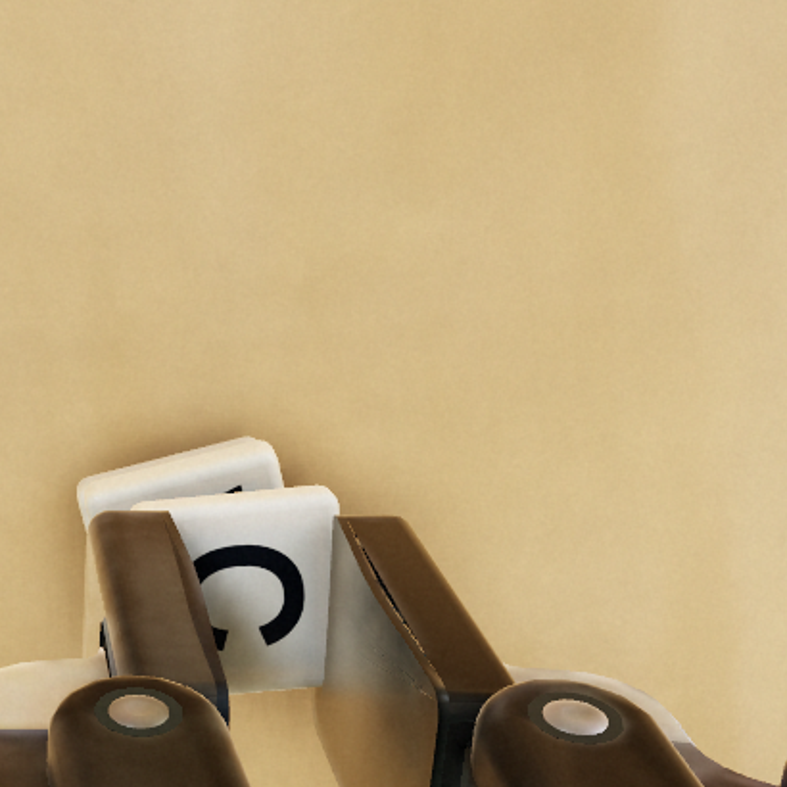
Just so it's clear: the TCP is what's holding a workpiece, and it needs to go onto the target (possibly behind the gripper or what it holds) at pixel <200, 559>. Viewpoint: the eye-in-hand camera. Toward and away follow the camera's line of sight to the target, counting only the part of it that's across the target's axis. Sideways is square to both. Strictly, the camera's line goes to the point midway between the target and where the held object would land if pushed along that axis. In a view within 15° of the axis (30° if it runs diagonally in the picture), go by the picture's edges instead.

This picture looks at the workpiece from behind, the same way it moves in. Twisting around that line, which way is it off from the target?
Clockwise.
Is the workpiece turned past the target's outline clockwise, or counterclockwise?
clockwise
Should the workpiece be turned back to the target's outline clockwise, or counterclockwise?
counterclockwise
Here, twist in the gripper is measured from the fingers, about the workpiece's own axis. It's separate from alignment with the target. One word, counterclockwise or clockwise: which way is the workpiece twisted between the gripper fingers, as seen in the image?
counterclockwise
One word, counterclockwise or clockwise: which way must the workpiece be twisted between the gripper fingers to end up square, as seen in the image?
clockwise
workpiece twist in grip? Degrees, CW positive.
-6°
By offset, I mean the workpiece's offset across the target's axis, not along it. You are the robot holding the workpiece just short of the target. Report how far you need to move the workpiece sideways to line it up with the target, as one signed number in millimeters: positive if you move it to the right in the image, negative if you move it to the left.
-2.2 mm
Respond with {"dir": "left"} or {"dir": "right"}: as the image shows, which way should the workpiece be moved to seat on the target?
{"dir": "left"}
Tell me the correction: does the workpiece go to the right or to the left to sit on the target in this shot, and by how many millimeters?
To the left, 2.2 millimeters
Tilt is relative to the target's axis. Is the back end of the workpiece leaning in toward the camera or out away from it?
toward
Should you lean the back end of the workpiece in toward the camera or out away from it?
away
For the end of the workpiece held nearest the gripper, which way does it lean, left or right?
right
